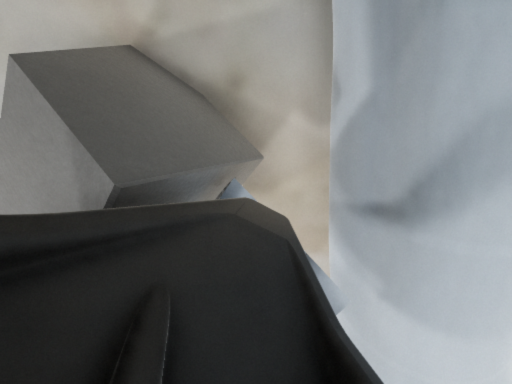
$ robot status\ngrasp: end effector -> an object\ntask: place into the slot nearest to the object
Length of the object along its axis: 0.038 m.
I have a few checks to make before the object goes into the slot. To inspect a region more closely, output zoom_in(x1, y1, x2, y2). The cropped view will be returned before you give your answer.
zoom_in(160, 120, 280, 240)
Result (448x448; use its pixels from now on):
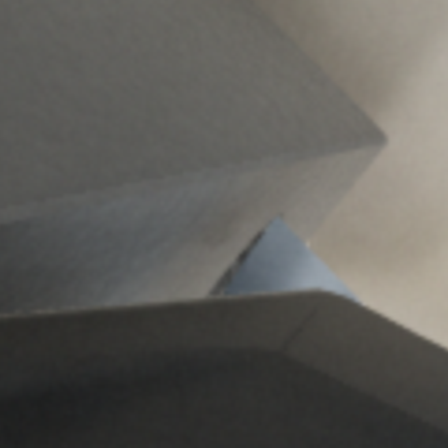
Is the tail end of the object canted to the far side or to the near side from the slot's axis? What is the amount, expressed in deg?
6° to the near side
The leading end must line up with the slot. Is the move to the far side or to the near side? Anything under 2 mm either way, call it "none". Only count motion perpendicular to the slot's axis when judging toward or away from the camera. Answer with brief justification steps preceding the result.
Leading end at [205, 309], slot at [208, 301]
Gap along the axis ≈ 2.5 mm
Pushed straight in, it lands at [181, 282]
Its miss has a component of 31.2 px to the near side
Scale that way ≈ 3.74 px/mm
Offset = 31.2 / 3.74 = 8.3 mm
Final answer: Far side
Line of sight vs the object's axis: 69°
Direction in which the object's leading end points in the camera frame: [-0.63, -0.72, 0.29]
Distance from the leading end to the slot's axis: 8.4 mm
